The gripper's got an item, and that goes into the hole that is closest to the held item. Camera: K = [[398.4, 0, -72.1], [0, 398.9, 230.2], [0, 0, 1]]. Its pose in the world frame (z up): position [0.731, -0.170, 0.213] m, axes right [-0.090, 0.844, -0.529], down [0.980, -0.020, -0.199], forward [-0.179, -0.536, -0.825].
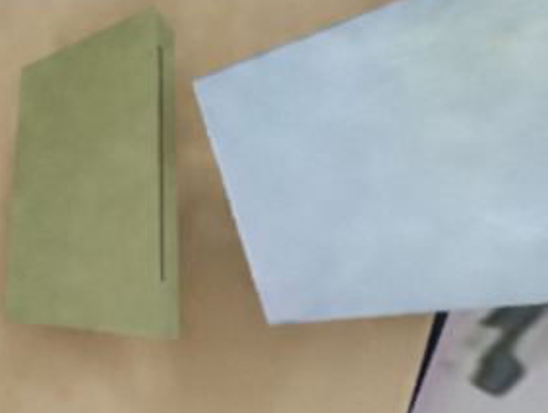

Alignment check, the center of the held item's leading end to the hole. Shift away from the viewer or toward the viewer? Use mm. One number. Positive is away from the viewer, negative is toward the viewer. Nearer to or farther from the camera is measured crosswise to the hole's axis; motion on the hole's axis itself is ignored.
-2.3
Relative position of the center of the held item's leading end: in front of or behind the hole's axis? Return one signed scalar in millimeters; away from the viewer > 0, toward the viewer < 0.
2.3
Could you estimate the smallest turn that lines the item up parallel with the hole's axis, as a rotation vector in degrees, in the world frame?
[10, 3, -11]
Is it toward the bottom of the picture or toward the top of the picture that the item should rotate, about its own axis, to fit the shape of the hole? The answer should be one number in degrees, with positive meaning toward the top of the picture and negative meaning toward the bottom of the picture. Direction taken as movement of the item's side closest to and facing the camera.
1.1
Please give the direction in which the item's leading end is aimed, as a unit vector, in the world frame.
[0.20, -0.97, -0.12]
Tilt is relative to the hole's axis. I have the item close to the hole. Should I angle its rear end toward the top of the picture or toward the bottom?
Bottom
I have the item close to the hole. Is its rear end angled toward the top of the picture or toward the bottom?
Top
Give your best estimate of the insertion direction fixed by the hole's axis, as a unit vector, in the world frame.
[0.00, -0.95, -0.30]
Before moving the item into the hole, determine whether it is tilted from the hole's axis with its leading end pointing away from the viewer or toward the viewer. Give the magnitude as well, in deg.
Toward, 13.6°
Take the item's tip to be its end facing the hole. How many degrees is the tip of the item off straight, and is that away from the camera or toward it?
13.6°, toward the camera
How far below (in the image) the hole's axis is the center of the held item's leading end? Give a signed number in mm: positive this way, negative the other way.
13.4
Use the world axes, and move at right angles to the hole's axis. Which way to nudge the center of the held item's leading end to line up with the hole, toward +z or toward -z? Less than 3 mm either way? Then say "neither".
+z
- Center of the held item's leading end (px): [225, 190]
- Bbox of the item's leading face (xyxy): [191, 80, 267, 324]
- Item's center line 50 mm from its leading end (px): [490, 125]
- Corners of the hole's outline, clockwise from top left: [159, 45], [162, 49], [163, 281], [160, 280]
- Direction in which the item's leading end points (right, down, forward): [-0.78, 0.24, 0.58]
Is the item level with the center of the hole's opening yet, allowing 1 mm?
No
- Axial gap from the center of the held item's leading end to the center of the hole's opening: 15.3 mm
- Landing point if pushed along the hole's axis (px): [169, 197]
